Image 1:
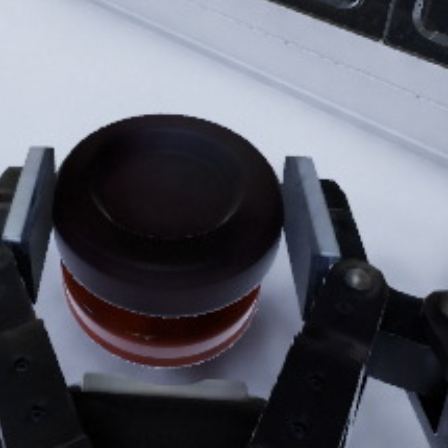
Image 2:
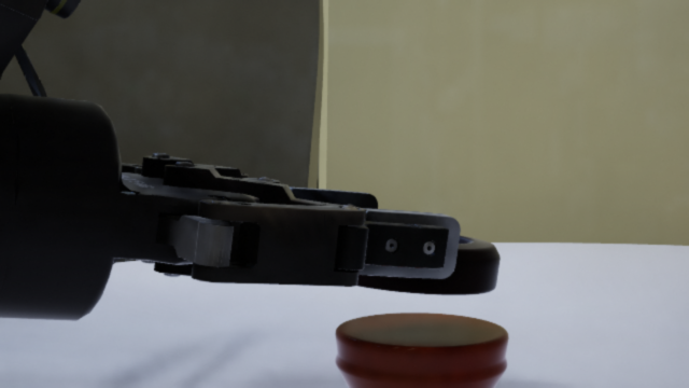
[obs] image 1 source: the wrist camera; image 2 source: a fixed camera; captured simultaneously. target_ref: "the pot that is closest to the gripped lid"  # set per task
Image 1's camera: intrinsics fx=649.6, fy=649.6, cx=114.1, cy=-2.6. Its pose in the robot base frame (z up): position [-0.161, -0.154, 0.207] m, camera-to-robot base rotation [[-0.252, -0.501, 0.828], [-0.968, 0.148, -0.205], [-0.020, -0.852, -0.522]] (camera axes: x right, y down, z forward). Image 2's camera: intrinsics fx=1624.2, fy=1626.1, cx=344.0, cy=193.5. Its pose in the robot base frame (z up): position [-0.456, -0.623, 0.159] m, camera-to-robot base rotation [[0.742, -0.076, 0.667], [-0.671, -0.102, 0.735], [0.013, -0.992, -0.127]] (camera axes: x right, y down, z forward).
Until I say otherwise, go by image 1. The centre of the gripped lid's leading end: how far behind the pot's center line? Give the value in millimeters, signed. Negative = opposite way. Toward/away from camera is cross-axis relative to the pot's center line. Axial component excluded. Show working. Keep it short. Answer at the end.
Image 1: leading end at (165, 221), pot at (161, 242)
Image 2: leading end at (407, 281), pot at (422, 328)
Let g be the gap along the axis, d the offset away from image 1's camera, and s the offset to the right in image 1
s ≈ 1.0 mm
In image 1 it looks 6.0 mm out along the axis: 0.61 g + 0.79 d = 6.0
In image 2 it looks 17.5 mm out along the axis: 0.98 g + 0.09 d - 0.19 s = 17.5
Solving: g = 18.7 mm, d = -6.8 mm
So: -6.8

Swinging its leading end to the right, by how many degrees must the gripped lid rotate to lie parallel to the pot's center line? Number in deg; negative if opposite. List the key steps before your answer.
Leading end at (165, 221)
10 mm back along its center line: (165, 195)
If it were straight, that would be at (166, 197)
The difference has a component of 0.5 px to the left
At about 3.48 px/mm, that's 0.5 / 3.48 = 0.1 mm
Its top leans asin(0.1 / 10) = 1° that way, so its leading end points to the right
So: -1

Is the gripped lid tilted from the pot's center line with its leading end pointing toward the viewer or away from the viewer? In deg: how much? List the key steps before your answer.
If it were straight, the gripped lid would be seen about 40° from end-on
It's seen about 44° from end-on
Its top leans 44 - 40 = 4° away from the viewer, so its leading end points toward the viewer
So: 4 degrees toward

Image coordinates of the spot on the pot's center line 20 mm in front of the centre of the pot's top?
(162, 199)

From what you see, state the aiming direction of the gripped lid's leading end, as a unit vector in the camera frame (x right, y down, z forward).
[0.03, 0.89, 0.45]

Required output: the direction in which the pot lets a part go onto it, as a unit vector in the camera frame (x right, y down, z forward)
[0.02, 0.85, 0.52]

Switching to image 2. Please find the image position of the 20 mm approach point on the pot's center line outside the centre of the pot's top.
(423, 276)

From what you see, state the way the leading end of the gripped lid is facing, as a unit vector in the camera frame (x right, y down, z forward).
[-0.09, 0.99, 0.08]

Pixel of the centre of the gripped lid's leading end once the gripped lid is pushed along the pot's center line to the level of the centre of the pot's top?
(406, 330)

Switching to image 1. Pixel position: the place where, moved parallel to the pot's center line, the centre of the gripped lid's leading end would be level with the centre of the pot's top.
(164, 261)
